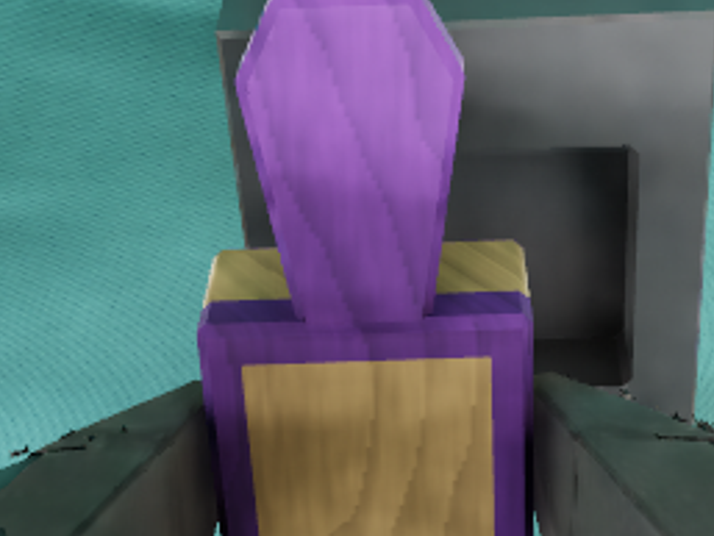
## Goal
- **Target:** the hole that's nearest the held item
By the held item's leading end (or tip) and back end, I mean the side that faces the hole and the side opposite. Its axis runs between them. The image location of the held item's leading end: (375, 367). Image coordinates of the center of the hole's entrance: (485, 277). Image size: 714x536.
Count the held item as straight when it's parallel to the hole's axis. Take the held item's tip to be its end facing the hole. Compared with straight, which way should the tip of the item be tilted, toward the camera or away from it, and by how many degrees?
Toward the camera, 6°
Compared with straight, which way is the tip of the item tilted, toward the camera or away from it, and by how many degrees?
Away from the camera, 6°
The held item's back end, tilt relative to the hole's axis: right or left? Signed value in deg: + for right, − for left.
1
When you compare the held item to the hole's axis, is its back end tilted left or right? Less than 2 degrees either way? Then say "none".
none
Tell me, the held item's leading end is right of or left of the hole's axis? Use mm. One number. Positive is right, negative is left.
-12.3
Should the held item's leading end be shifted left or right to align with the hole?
right
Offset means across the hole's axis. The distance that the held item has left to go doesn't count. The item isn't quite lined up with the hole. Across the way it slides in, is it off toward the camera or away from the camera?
toward
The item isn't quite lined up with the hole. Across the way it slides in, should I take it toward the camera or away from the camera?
away
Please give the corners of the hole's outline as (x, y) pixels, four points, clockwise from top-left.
(322, 157), (640, 145), (632, 385), (346, 396)
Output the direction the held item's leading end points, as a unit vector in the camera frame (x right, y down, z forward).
[-0.02, -0.44, 0.90]
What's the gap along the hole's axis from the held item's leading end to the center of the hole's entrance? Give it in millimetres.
18.1 mm
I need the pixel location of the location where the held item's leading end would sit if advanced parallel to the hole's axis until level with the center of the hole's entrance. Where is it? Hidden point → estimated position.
(379, 265)
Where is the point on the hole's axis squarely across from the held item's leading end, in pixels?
(490, 380)
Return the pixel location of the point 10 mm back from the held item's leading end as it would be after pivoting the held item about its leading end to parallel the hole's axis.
(372, 433)
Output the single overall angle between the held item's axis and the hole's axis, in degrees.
6 degrees
